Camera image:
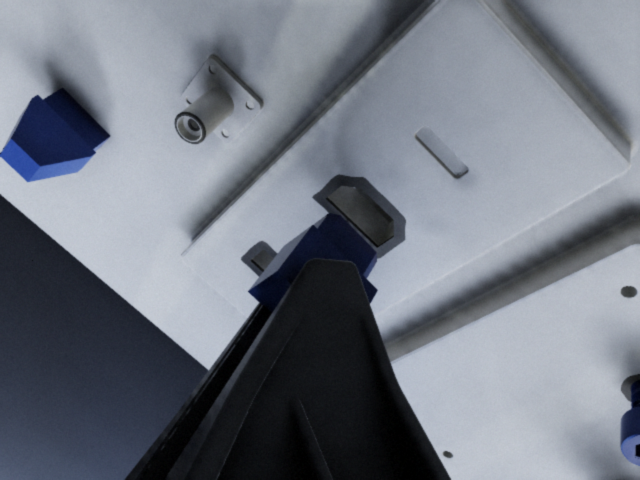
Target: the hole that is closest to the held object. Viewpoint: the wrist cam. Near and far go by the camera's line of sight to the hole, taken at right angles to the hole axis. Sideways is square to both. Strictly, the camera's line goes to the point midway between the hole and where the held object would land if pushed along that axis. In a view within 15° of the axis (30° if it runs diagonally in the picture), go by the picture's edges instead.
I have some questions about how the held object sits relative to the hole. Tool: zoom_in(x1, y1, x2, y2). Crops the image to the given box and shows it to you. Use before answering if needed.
zoom_in(280, 170, 420, 310)
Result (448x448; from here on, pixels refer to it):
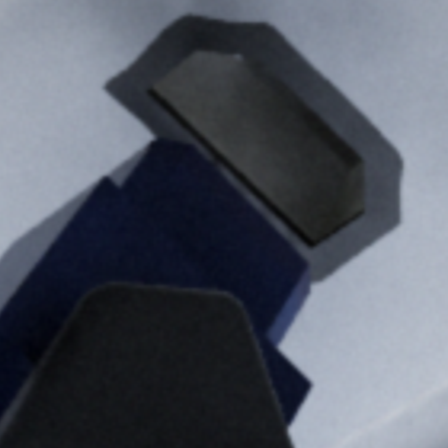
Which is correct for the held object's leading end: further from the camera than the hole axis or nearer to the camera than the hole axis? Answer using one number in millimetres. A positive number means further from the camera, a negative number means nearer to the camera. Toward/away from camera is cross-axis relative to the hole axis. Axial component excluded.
1.5
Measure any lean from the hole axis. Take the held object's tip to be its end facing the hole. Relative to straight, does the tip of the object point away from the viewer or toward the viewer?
toward
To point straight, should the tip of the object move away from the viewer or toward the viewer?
away
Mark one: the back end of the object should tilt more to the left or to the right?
right
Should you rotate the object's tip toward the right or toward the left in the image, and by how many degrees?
Toward the left, 4°
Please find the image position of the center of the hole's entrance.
(266, 141)
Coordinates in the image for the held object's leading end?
(218, 226)
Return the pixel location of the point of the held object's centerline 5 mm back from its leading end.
(191, 267)
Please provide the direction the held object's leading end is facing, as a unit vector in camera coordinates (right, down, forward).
[0.43, -0.59, 0.68]
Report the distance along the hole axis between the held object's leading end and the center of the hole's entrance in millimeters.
9.6 mm
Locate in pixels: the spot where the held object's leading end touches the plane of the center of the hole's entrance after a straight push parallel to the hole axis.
(259, 154)
